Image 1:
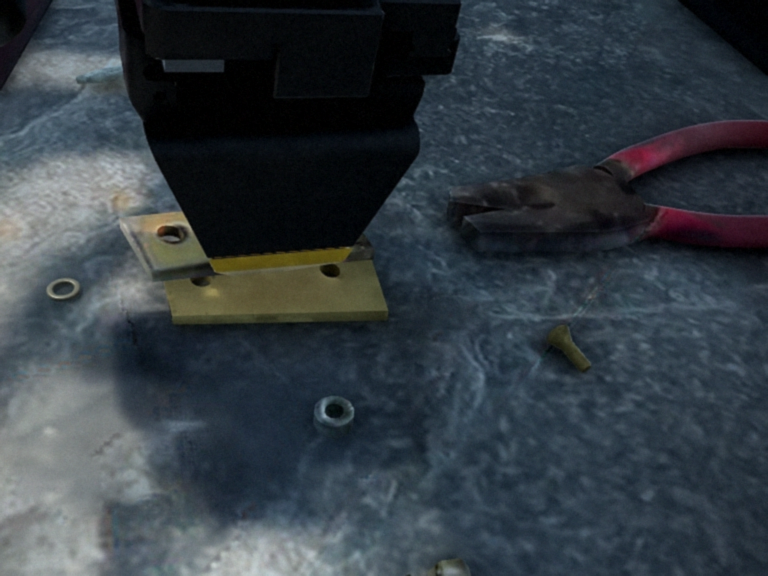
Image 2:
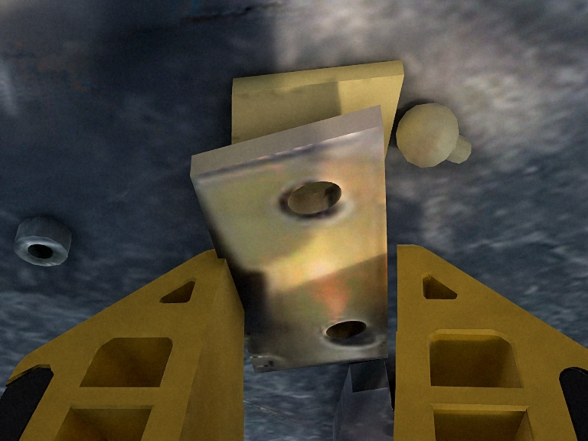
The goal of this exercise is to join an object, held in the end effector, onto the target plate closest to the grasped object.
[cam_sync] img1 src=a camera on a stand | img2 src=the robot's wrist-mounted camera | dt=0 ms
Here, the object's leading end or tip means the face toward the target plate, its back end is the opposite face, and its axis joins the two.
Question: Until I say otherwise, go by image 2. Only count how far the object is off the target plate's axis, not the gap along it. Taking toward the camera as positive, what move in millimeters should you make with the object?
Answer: -7 mm
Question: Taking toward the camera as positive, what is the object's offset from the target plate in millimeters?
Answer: 7 mm
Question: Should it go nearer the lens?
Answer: No
